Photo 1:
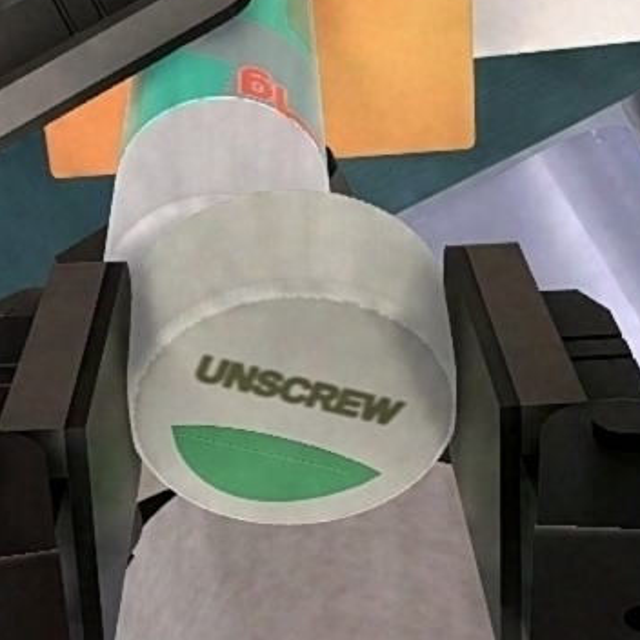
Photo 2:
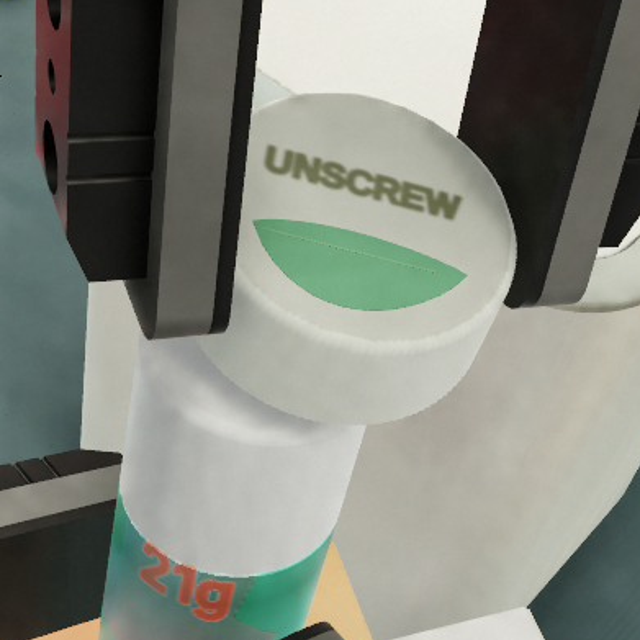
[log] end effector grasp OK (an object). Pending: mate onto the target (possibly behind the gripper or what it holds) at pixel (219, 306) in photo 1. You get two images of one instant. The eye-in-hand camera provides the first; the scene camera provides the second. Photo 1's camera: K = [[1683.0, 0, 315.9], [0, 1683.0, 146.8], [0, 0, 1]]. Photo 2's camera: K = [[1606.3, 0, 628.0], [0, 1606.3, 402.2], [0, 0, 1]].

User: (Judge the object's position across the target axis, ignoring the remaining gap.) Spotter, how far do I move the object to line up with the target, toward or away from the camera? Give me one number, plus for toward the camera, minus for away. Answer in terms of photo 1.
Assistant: -2.2 mm

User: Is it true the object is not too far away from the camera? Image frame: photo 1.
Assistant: Yes

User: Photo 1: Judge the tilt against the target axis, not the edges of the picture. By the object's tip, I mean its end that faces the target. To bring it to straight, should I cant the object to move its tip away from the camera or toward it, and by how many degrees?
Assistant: Tip away from the camera, 10°

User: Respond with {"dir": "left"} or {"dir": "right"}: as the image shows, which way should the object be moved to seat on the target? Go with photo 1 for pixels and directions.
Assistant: {"dir": "left"}

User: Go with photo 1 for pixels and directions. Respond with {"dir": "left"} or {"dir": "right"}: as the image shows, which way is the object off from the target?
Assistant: {"dir": "right"}

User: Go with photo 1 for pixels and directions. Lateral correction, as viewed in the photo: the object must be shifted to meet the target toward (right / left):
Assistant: Left
